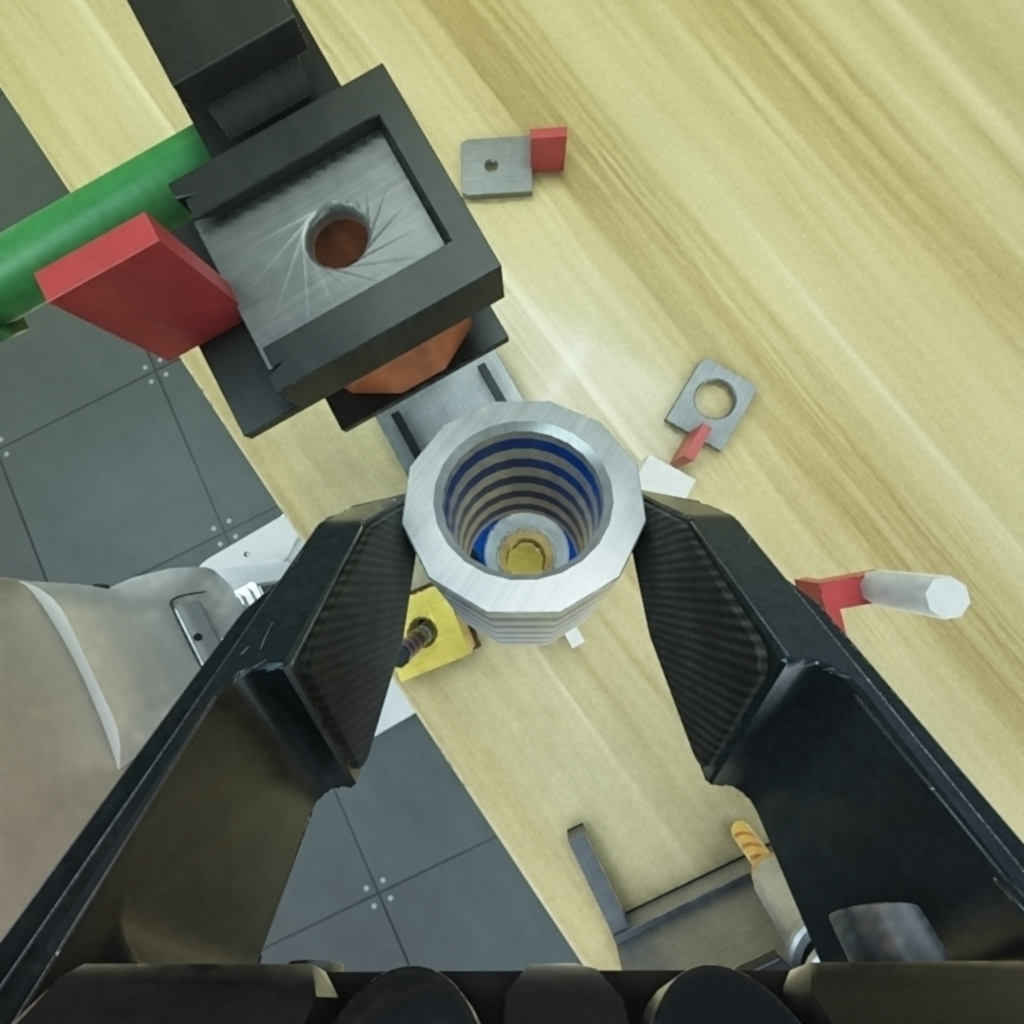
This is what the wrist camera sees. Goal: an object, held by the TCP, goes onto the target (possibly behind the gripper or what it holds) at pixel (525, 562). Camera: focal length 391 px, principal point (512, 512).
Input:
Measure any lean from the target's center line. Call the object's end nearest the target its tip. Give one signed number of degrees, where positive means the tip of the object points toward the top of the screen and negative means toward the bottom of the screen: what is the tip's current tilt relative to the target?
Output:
-22
